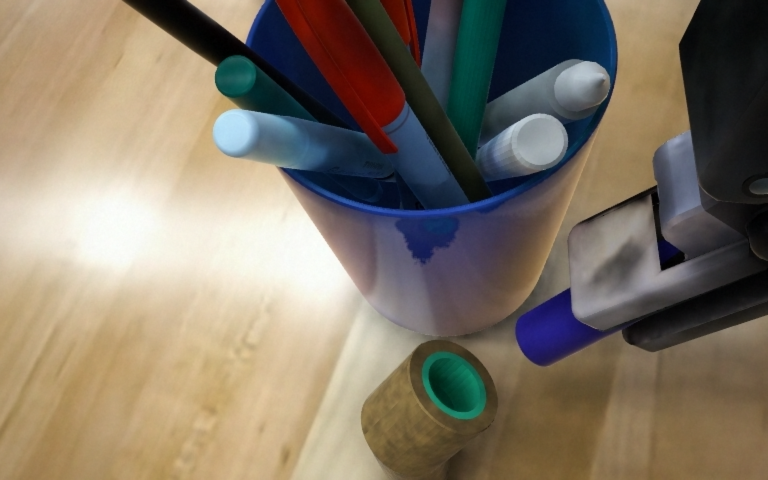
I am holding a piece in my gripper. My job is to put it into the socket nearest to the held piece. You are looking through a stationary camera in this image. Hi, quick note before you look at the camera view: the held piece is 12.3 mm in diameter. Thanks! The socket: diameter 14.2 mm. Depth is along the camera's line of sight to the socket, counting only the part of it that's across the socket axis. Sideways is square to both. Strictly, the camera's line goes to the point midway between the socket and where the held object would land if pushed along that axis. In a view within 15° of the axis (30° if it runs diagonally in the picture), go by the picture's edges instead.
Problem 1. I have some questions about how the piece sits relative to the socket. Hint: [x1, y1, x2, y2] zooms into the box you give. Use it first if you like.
[400, 230, 650, 480]
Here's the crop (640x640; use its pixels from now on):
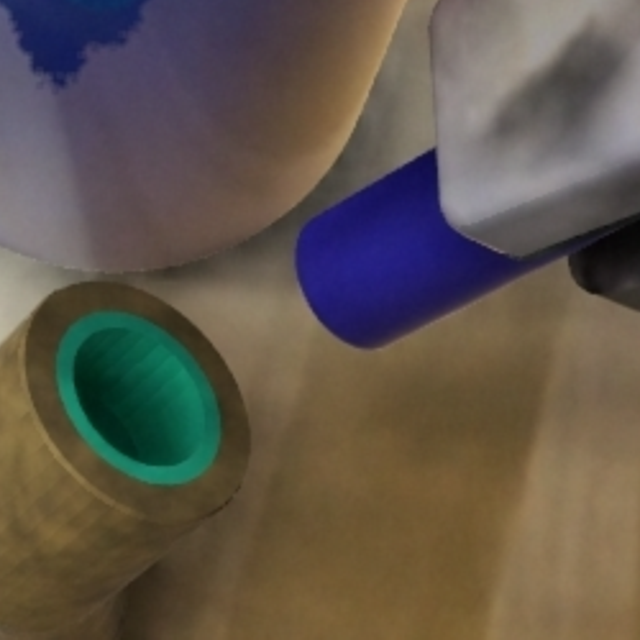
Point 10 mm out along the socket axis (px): (199, 341)
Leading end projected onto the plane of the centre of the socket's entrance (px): (188, 420)
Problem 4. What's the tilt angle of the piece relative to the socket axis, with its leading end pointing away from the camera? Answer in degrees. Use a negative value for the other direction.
-2
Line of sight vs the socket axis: 46 degrees
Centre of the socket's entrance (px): (139, 395)
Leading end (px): (344, 285)
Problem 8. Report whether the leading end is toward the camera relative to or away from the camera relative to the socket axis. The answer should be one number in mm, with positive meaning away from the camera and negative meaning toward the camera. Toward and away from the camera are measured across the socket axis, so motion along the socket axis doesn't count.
+2.8
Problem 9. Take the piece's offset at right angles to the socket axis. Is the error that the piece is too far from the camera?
Yes
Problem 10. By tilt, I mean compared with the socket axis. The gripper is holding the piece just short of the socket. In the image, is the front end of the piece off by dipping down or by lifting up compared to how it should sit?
up
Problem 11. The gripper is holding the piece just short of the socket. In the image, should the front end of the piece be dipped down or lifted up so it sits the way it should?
down
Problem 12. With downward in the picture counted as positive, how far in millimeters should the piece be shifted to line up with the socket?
-4.5 mm
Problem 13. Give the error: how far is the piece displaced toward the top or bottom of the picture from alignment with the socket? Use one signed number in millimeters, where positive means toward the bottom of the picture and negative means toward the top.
+4.5 mm
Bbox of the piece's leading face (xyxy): [291, 218, 396, 353]
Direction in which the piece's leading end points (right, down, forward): [-0.60, 0.47, 0.65]
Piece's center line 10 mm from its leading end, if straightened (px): (417, 222)
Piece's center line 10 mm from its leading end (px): (432, 237)
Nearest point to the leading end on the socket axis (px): (293, 258)
